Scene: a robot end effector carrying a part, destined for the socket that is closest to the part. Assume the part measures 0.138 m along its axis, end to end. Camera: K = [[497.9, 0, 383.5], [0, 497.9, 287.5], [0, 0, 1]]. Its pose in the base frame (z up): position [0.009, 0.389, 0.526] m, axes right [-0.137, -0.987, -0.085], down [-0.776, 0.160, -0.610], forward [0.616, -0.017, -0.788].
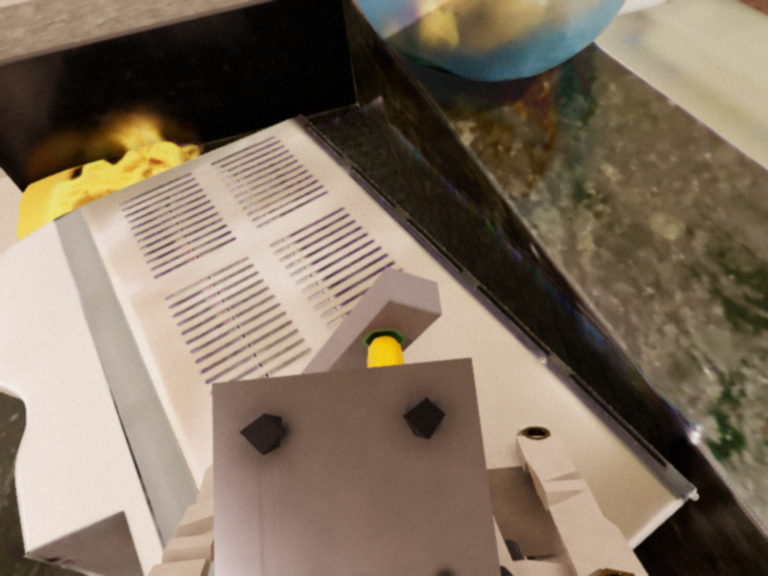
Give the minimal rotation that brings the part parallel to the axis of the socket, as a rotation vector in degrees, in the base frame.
[0, 2, 0]

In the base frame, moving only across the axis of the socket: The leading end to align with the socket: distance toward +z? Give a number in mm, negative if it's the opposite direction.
-3.8

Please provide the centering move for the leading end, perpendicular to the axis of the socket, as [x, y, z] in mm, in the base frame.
[0.0, 0.2, -3.8]

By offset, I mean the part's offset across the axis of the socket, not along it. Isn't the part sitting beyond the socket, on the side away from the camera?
No

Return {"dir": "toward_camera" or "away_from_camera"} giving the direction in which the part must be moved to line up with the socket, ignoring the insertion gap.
{"dir": "away_from_camera"}

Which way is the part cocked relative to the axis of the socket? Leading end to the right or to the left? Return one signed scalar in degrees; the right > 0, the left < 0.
0
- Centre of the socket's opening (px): [384, 340]
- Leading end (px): [384, 341]
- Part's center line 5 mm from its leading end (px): [384, 352]
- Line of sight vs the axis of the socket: 58°
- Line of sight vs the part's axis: 61°
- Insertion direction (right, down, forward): [-0.05, -0.79, 0.61]
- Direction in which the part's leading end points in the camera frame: [-0.06, -0.81, 0.58]
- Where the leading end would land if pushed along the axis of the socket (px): [383, 335]
